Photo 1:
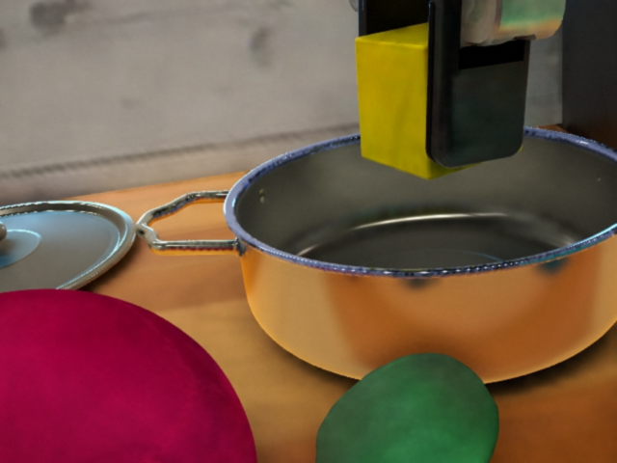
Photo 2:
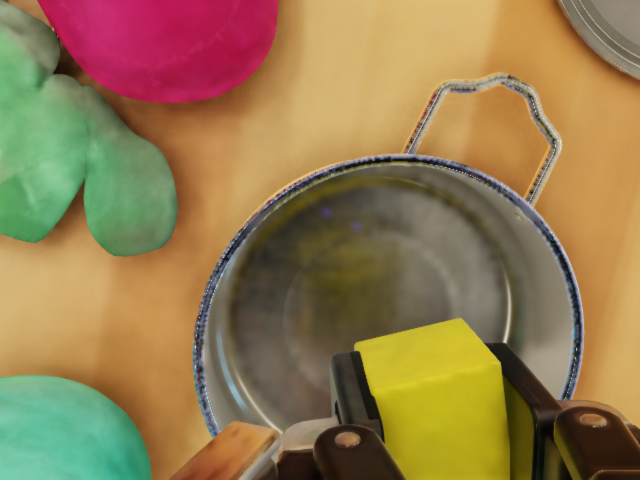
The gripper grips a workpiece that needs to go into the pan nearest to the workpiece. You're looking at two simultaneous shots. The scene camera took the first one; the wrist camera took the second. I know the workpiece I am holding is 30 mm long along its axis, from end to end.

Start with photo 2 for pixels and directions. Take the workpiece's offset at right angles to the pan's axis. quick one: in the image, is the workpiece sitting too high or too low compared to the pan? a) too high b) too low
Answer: b
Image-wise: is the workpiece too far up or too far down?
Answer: Too far down
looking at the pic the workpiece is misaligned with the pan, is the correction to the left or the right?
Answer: to the left
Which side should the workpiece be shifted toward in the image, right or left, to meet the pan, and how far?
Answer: Left, 4.4 mm
